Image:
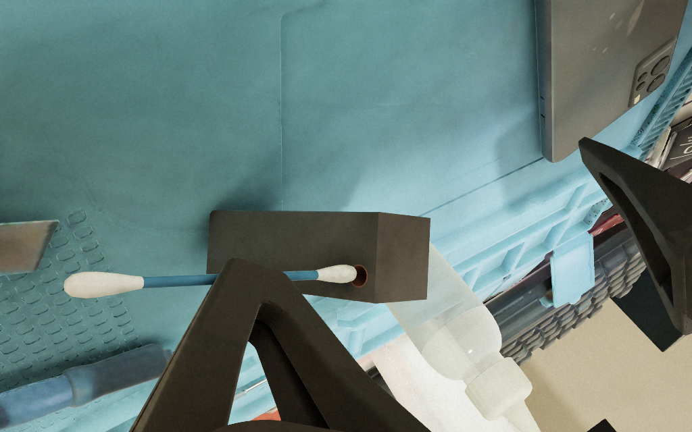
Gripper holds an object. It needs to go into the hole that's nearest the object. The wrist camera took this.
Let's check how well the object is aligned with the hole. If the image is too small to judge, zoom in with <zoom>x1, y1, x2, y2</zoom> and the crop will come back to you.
<zoom>270, 210, 390, 330</zoom>
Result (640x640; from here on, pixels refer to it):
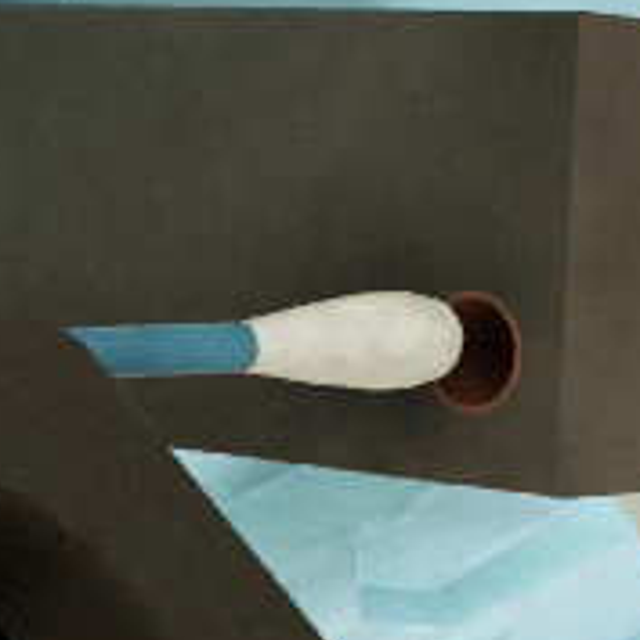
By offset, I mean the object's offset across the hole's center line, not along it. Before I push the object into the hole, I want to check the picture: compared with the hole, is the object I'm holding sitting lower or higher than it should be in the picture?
higher
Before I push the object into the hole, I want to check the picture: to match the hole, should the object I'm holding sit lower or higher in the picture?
lower
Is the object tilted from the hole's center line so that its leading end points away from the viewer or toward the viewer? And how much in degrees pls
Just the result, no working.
4 degrees toward
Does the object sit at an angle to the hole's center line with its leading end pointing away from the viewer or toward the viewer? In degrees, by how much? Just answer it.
4 degrees toward
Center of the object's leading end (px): (450, 337)
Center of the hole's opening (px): (471, 352)
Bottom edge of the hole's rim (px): (472, 407)
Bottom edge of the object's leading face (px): (451, 378)
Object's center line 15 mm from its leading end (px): (233, 346)
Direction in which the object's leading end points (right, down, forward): [0.68, 0.04, 0.73]
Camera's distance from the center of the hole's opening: 16.5 cm
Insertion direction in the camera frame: [0.63, 0.06, 0.78]
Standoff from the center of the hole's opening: 1.7 mm
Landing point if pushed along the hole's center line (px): (471, 337)
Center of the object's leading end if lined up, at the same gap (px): (450, 352)
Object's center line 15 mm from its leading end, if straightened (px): (251, 341)
